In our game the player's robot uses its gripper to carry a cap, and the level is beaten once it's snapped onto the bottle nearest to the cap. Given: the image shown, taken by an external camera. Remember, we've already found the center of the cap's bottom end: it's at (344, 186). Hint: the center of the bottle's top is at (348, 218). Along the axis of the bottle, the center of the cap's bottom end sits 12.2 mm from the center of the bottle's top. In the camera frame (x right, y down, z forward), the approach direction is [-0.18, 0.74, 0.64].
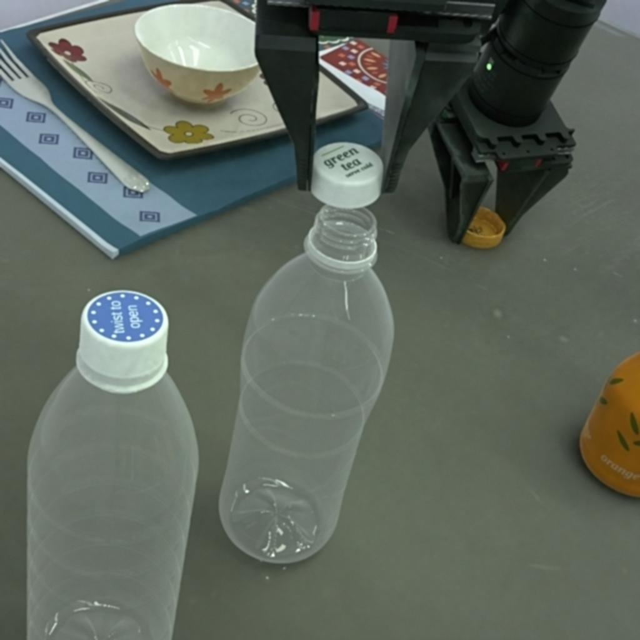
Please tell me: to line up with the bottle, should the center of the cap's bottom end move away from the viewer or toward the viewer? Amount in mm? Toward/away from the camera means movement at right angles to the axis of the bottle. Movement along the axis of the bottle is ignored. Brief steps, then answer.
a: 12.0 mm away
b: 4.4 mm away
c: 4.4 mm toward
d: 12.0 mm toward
Lower end at (344, 186), bottle at (348, 218)
Gap along the axis ≈ 12.2 mm
Pushed straight on, it lands at (339, 209)
Its miss has a component of 5.9 px away from the viewer
Scale that way ≈ 1.33 px/mm
Offset = 5.9 / 1.33 = 4.4 mm
So: c
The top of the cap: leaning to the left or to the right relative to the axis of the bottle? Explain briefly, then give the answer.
Lower end at (344, 186)
10 mm back along its center line: (347, 166)
If it were straight, that would be at (349, 166)
The difference has a component of 2.0 px to the left
At about 2.42 px/mm, that's 2.0 / 2.42 = 0.8 mm
Its top leans asin(0.8 / 10) = 5° that way, so its lower end points to the right
So: Left
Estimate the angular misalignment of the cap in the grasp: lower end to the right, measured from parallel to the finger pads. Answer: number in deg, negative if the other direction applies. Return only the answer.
0
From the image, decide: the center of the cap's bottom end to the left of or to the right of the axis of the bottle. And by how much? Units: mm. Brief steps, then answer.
Lower end at (344, 186), bottle at (348, 218)
Gap along the axis ≈ 12.2 mm
Pushed straight on, it lands at (339, 209)
Its miss has a component of 10.5 px to the left
Scale that way ≈ 2.35 px/mm
Offset = 10.5 / 2.35 = 4.5 mm
So: Left, 4.5 mm
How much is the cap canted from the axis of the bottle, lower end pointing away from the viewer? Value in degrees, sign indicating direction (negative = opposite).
4
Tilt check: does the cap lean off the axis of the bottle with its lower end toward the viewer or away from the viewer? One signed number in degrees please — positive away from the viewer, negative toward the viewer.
4
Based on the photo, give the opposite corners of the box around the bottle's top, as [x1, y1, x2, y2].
[319, 201, 376, 235]
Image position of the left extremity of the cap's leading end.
(309, 180)
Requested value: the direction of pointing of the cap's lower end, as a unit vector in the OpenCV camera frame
[-0.09, 0.72, 0.69]
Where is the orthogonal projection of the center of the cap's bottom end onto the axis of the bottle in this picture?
(353, 194)
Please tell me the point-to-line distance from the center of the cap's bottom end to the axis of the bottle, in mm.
6.3 mm
